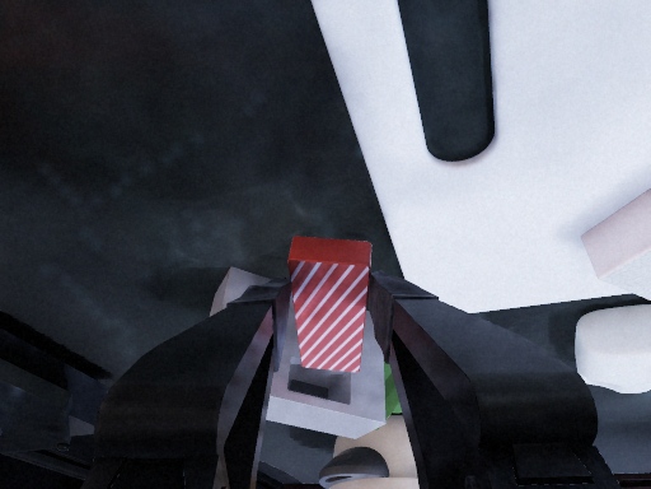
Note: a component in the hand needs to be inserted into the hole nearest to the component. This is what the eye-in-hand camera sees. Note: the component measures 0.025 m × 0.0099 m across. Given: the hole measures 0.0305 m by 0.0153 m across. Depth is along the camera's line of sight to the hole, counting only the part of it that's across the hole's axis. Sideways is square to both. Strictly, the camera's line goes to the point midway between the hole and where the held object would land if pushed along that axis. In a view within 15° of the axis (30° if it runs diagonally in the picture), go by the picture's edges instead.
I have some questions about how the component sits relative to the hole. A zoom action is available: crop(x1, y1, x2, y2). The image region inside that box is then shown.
crop(220, 109, 600, 489)
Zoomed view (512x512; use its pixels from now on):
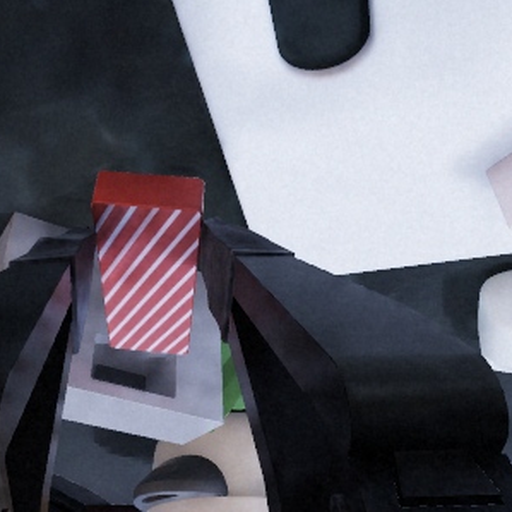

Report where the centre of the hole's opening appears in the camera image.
x=135, y=365

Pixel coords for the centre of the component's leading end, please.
x=150, y=337

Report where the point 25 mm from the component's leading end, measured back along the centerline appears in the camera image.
x=149, y=299

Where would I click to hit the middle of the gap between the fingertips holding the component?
x=147, y=230

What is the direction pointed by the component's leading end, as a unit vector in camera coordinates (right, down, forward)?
[0.02, 0.64, 0.77]

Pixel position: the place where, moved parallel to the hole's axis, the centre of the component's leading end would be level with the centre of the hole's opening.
x=135, y=349

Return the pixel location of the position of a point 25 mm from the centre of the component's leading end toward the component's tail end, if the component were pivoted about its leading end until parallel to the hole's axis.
x=189, y=305

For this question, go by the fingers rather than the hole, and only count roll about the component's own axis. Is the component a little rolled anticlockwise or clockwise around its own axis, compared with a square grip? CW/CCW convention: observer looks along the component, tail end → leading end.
Clockwise

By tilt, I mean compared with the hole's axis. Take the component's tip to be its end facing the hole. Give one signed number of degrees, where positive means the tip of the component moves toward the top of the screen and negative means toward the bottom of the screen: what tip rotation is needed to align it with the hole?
19

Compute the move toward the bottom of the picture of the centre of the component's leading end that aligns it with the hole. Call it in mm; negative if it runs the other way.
4.1

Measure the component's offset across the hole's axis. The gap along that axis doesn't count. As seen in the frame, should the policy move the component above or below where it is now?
Below

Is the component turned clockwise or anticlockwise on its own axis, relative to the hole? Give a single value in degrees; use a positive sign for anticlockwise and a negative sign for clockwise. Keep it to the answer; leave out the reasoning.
-3

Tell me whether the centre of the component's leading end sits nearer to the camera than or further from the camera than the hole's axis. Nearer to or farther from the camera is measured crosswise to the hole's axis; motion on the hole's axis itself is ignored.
Further

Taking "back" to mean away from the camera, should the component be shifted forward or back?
forward

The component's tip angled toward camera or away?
away

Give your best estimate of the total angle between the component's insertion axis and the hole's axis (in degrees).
28°
